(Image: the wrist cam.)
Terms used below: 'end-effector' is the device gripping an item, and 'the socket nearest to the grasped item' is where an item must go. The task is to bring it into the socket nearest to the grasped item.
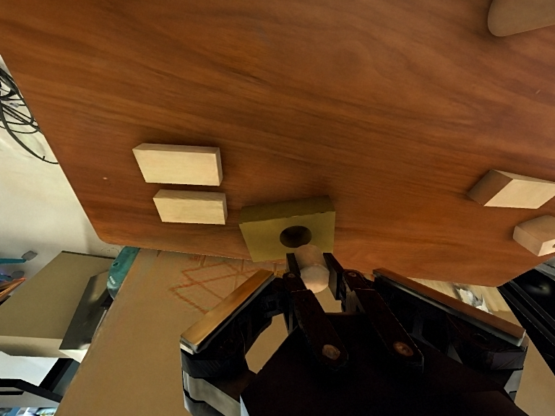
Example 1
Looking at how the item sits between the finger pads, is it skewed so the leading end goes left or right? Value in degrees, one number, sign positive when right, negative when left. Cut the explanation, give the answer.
0

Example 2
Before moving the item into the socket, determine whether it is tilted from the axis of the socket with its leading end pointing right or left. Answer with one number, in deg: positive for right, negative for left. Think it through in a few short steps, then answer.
Leading end at (307, 257)
20 mm back along its center line: (311, 271)
If it were straight, that would be at (310, 276)
The difference has a component of 1.3 px right
At about 1.19 px/mm, that's 1.3 / 1.19 = 1.1 mm
Its tail end leans asin(1.1 / 20) = 3° that way, so its leading end points left
=> -3

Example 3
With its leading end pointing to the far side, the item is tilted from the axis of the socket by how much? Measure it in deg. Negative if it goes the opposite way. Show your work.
Leading end at (307, 257)
20 mm back along its center line: (311, 271)
If it were straight, that would be at (310, 276)
The difference has a component of 3.7 px to the near side
At about 0.66 px/mm, that's 3.7 / 0.66 = 5.6 mm
Its tail end leans asin(5.6 / 20) = 16° that way, so its leading end points to the far side
=> 16

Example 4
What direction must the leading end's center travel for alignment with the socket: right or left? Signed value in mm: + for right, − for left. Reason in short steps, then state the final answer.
Leading end at (307, 257), socket at (295, 237)
Gap along the axis ≈ 16.6 mm
Pushed straight in, it lands at (304, 243)
Its miss has a component of 7.5 px right
Scale that way ≈ 1.0 px/mm
Offset = 7.5 / 1.0 = 7.5 mm
=> -7.5

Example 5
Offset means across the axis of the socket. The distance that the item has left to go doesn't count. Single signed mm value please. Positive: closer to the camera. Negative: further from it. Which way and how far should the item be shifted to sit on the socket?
11.1

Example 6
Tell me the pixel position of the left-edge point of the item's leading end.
(291, 259)

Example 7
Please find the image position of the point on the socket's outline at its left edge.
(279, 239)

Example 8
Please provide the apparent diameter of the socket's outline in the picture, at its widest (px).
33 px

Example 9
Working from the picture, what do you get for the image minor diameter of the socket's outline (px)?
22 px

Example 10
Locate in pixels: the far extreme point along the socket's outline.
(297, 247)

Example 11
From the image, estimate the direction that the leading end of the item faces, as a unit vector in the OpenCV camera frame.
[-0.03, -0.36, 0.93]

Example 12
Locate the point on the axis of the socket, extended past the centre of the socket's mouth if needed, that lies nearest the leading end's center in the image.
(297, 250)
